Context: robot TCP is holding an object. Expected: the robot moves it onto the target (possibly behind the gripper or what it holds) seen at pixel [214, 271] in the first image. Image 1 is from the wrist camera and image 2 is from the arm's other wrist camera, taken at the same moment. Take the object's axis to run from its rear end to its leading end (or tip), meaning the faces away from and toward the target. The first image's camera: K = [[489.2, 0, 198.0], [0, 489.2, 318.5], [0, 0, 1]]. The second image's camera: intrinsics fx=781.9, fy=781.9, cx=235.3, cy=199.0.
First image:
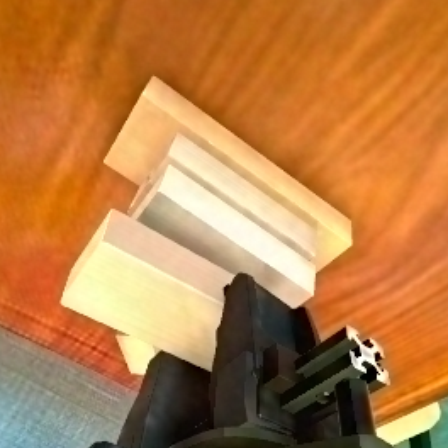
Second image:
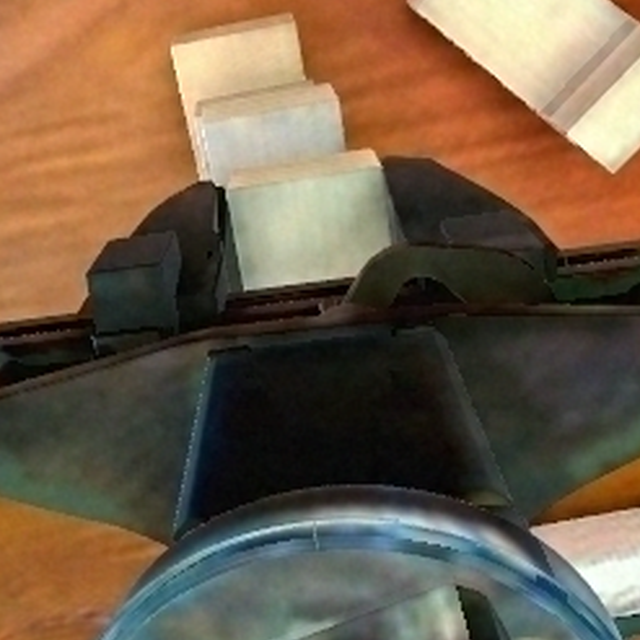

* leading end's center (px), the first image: (178, 285)
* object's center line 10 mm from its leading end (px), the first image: (175, 309)
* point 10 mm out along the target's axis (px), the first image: (209, 293)
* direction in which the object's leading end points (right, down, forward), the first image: [0.07, -0.75, 0.66]
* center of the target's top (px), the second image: (291, 241)
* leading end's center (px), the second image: (322, 294)
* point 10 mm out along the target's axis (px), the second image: (295, 261)
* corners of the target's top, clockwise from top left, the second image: (199, 122), (340, 97), (373, 346), (249, 365)
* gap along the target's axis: 9.8 mm
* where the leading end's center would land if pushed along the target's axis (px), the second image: (317, 273)
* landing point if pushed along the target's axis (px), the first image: (184, 265)
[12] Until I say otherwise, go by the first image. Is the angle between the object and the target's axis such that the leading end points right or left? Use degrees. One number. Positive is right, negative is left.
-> -6.6
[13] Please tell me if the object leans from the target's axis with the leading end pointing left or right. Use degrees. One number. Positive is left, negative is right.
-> 6.6
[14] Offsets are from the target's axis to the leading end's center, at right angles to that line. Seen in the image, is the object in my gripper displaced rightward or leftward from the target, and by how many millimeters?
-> Leftward, 10.0 mm
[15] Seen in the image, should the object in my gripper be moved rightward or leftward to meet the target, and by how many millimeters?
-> Rightward, 10.0 mm
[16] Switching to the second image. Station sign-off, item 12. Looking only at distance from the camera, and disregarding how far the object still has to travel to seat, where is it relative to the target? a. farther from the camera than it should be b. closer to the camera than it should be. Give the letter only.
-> a
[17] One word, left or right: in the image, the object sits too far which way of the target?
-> right
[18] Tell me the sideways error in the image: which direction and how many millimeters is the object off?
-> Right, 4.2 mm
